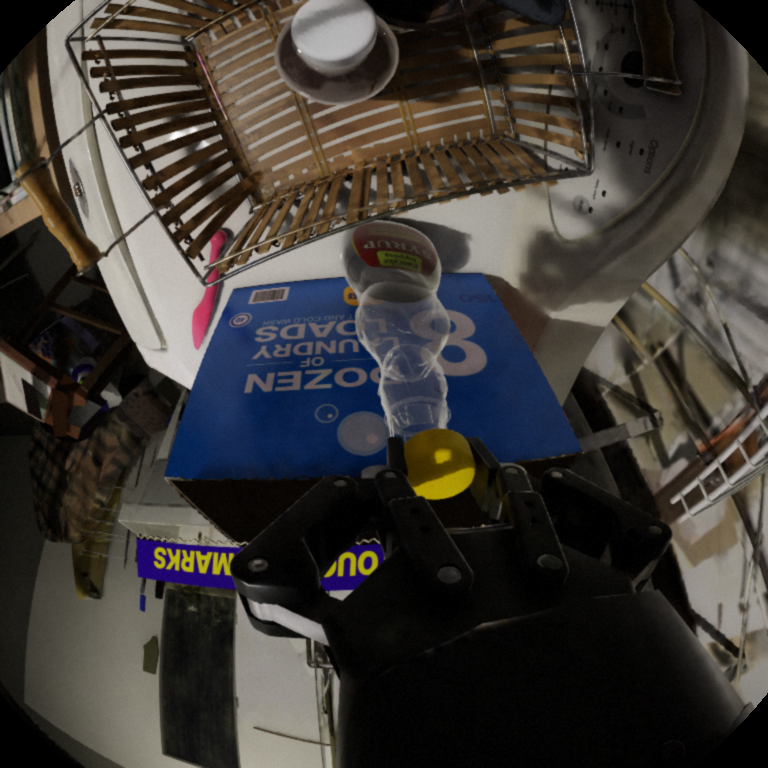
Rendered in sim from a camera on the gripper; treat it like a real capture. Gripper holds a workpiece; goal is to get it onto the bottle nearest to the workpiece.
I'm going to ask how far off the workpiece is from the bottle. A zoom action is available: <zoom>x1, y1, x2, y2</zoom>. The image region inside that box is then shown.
<zoom>370, 410, 500, 540</zoom>
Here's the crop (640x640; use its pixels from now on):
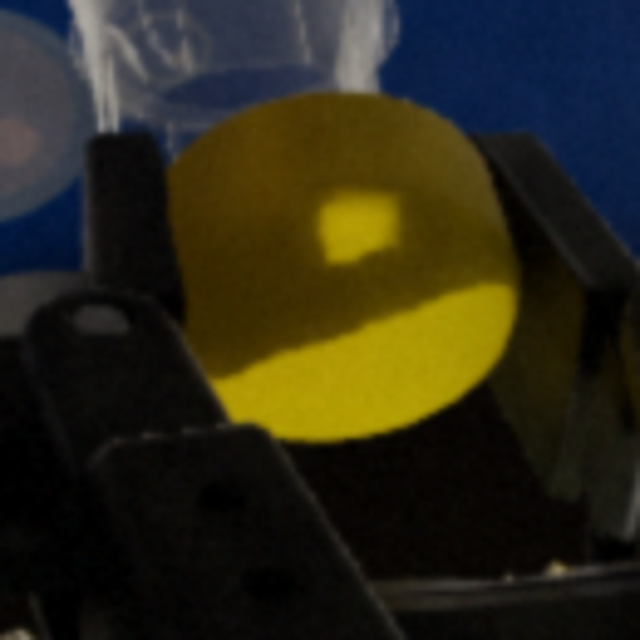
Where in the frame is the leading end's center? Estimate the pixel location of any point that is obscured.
(320,222)
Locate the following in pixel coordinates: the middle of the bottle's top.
(241,142)
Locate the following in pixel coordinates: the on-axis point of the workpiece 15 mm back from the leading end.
(343,332)
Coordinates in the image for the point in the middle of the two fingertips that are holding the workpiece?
(307,210)
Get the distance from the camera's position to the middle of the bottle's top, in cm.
17.4 cm
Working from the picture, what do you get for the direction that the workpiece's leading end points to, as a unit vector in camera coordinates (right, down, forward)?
[-0.03, -0.53, 0.85]
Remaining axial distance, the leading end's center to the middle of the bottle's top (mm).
11.0 mm
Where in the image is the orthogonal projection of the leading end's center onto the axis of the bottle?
(256,233)
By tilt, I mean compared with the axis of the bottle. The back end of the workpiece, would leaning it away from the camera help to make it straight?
Yes
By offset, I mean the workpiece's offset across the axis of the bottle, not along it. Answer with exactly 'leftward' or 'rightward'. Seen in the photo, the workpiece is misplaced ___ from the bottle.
rightward
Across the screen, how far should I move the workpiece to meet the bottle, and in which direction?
6.5 mm to the left
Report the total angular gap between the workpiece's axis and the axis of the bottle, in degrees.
15°
